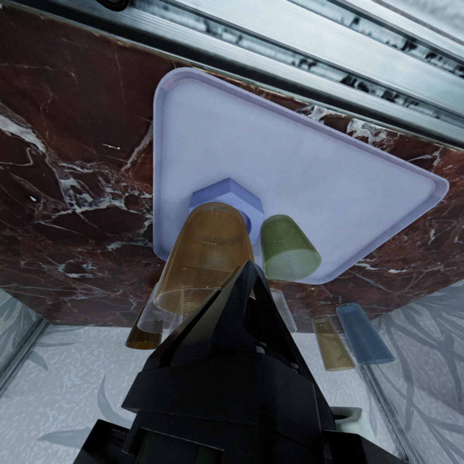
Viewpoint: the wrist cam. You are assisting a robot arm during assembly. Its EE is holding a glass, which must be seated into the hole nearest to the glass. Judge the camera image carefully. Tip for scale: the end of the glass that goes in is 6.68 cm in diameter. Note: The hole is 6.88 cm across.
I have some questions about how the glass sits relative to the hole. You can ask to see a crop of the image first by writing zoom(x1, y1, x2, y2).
zoom(100, 140, 300, 340)
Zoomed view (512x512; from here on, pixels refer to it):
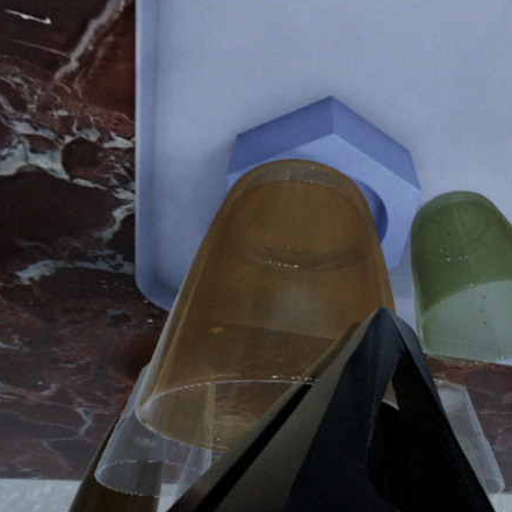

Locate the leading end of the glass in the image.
[298, 208]

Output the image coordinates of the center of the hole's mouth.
[320, 226]

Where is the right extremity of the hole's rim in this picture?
[387, 228]

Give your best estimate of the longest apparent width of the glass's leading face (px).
134 px

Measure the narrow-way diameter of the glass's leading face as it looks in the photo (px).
92 px

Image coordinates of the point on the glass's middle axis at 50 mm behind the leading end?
[289, 307]

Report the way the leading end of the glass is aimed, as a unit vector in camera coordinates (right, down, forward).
[0.01, -0.77, 0.64]

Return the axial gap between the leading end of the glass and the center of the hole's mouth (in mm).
15.0 mm

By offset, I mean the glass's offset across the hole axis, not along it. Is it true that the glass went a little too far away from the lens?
No

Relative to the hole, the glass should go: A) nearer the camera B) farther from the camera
B

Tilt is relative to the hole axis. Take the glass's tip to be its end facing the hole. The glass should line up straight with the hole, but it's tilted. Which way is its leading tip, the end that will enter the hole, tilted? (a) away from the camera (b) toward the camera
b

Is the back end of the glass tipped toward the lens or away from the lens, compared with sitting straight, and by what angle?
Away from the lens, 7°

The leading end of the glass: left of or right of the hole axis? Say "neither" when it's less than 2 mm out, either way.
left

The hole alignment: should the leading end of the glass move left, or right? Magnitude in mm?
right, 10.7 mm

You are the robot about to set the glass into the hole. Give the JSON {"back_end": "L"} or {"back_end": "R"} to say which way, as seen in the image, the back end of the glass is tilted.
{"back_end": "L"}

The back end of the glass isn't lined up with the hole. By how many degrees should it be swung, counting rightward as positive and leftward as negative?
+2°
